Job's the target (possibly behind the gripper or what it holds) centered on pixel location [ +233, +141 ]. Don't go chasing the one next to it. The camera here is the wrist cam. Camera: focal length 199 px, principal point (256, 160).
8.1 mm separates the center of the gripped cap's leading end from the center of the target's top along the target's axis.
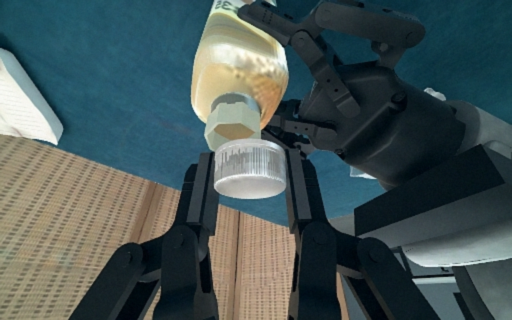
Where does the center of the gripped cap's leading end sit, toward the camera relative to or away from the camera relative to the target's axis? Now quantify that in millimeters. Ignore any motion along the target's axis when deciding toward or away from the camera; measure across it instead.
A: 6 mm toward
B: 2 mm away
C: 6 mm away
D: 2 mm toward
B

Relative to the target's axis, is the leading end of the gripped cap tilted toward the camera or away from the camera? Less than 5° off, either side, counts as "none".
toward

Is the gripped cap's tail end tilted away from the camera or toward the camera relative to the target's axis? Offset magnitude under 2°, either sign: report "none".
away

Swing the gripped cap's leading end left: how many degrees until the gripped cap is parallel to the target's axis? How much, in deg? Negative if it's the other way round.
-2

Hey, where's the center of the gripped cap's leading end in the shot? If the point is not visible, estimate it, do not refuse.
(250, 157)

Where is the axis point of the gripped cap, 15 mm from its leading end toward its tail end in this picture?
(250, 184)

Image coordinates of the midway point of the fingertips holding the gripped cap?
(250, 169)

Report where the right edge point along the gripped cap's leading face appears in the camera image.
(284, 158)

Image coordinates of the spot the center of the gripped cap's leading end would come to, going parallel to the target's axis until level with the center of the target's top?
(250, 145)

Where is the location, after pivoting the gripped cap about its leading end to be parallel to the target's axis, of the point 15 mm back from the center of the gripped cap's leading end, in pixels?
(249, 182)

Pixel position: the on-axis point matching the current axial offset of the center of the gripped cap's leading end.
(232, 153)
